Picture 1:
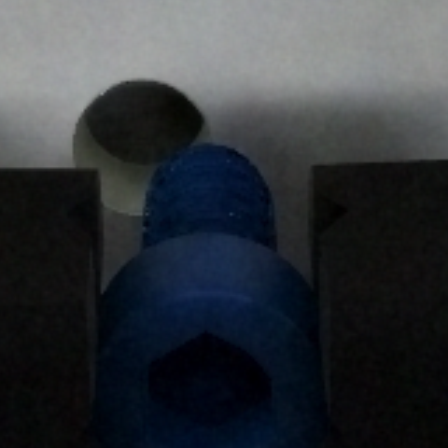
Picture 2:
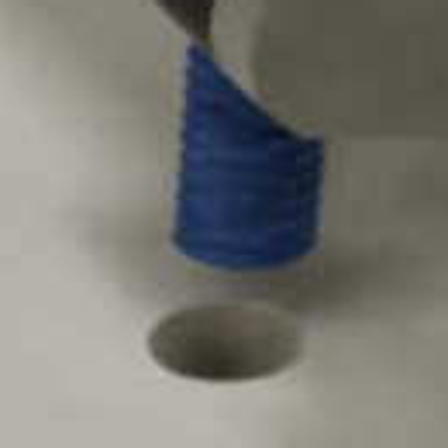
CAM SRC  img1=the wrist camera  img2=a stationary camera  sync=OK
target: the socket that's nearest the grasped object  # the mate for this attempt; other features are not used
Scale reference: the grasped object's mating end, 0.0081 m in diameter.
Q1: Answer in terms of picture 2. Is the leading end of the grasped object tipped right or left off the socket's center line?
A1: left

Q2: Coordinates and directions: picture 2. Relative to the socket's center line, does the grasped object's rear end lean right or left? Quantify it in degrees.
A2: 6 deg right

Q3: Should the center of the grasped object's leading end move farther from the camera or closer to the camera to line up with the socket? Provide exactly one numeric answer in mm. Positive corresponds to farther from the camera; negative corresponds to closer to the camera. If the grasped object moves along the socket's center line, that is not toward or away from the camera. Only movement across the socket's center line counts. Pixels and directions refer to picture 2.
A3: -5.0

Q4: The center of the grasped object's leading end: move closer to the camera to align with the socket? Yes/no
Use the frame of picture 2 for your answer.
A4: yes

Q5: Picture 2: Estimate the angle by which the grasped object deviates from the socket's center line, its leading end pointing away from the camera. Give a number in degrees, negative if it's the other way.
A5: -1

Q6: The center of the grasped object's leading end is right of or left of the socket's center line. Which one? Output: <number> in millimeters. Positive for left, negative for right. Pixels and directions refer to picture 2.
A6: -1.1
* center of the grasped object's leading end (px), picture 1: (209, 204)
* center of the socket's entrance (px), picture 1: (142, 148)
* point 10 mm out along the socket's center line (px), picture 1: (139, 187)
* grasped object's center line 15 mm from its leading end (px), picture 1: (209, 301)
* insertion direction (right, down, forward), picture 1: [0.04, -0.12, 0.99]
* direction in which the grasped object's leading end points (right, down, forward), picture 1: [0.06, -0.23, 0.97]
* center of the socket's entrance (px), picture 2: (228, 338)
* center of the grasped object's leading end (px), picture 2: (244, 239)
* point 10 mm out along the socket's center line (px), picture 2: (222, 179)
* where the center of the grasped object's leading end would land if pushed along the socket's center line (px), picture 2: (246, 294)
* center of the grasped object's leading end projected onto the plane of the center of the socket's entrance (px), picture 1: (208, 190)
